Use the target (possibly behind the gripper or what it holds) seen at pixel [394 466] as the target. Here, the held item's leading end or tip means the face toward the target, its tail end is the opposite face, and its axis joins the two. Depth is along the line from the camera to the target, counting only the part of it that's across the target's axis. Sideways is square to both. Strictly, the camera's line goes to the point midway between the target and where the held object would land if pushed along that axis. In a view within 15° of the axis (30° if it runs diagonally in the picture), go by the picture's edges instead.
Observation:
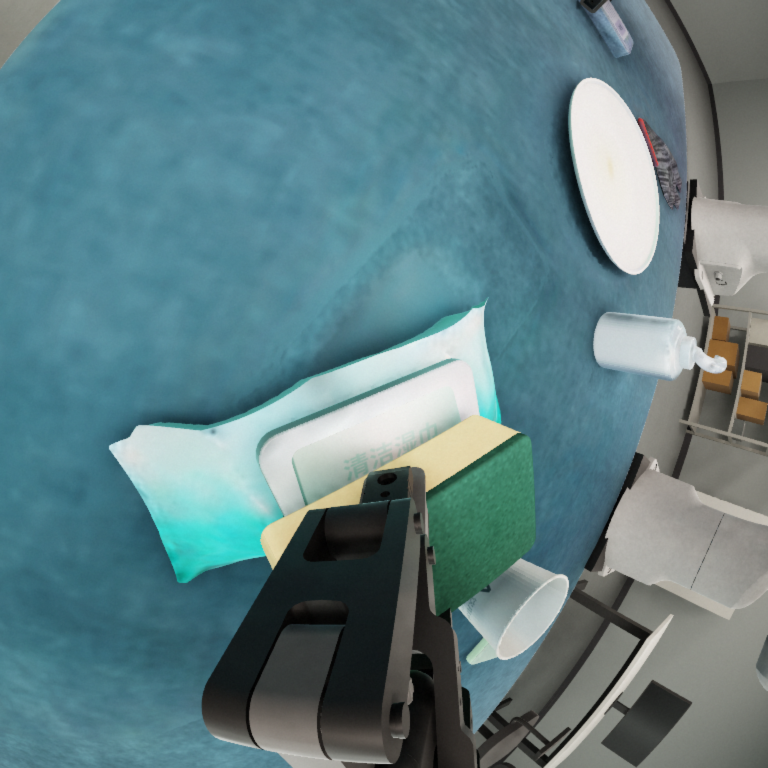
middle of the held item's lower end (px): (396, 527)
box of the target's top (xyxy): [252, 352, 488, 578]
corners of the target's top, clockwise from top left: (252, 446), (472, 352), (488, 475), (312, 578)
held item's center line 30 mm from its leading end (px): (439, 564)
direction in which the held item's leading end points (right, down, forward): [-0.50, -0.19, 0.84]
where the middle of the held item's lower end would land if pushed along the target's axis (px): (383, 515)
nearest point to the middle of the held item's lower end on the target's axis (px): (409, 476)

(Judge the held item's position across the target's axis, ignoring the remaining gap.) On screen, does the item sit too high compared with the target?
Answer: No

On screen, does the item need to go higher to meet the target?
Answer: Yes

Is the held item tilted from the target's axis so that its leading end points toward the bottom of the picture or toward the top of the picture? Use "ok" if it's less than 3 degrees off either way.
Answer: ok

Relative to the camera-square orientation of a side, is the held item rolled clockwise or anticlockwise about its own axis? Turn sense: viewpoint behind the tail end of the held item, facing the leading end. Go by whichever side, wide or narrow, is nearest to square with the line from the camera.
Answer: clockwise

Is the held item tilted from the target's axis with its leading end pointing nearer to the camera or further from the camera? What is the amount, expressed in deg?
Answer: 0 degrees

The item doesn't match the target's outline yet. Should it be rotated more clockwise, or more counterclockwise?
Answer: It should be rotated more clockwise.
